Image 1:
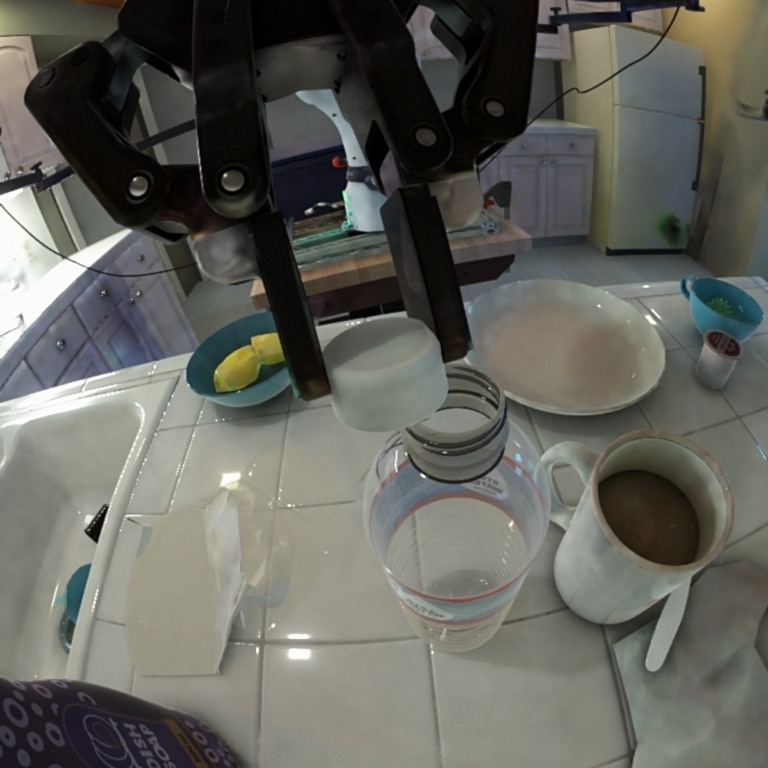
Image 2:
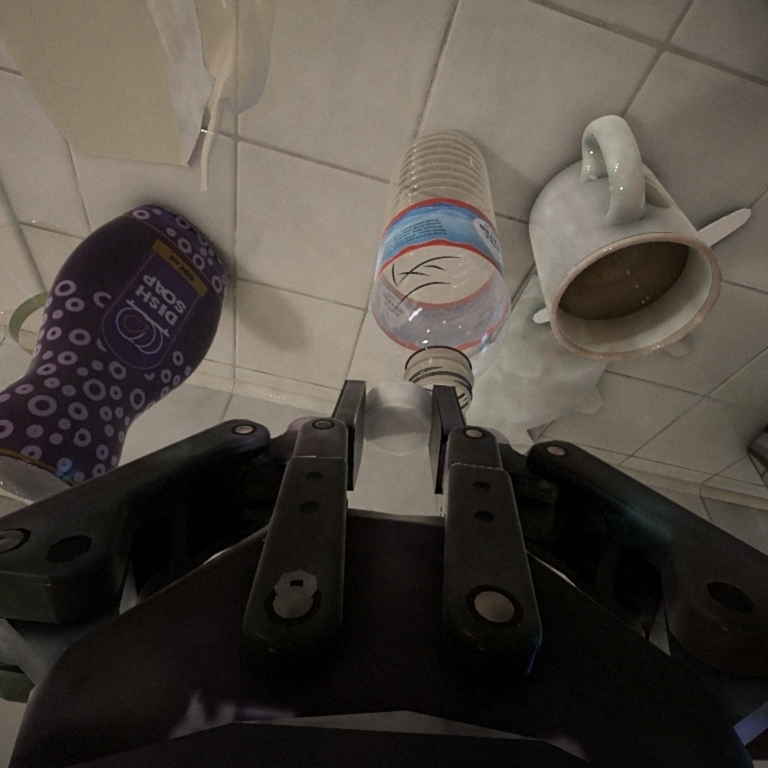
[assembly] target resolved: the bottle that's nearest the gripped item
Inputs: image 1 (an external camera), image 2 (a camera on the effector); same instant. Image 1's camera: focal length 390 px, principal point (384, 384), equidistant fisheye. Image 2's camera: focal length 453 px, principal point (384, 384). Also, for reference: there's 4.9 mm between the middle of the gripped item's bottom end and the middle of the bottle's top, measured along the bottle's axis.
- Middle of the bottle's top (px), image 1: (453, 395)
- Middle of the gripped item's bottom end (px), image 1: (389, 393)
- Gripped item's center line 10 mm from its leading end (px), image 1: (381, 354)
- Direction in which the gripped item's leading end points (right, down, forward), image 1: [0.19, 0.81, 0.56]
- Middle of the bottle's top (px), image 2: (438, 403)
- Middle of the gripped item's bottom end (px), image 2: (399, 407)
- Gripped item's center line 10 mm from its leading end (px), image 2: (398, 426)
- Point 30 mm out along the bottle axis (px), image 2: (437, 473)
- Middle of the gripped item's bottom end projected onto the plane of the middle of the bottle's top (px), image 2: (400, 396)
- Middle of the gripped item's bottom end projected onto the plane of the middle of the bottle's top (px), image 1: (393, 408)
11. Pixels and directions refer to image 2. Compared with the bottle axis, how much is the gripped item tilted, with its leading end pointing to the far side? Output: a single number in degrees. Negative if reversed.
8
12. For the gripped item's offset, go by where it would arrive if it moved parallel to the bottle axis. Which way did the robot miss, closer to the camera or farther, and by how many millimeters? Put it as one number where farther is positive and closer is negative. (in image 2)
-2.9 mm
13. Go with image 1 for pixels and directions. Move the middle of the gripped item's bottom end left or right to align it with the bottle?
Right
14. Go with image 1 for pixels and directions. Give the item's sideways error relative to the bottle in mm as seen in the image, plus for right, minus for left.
-14.2 mm
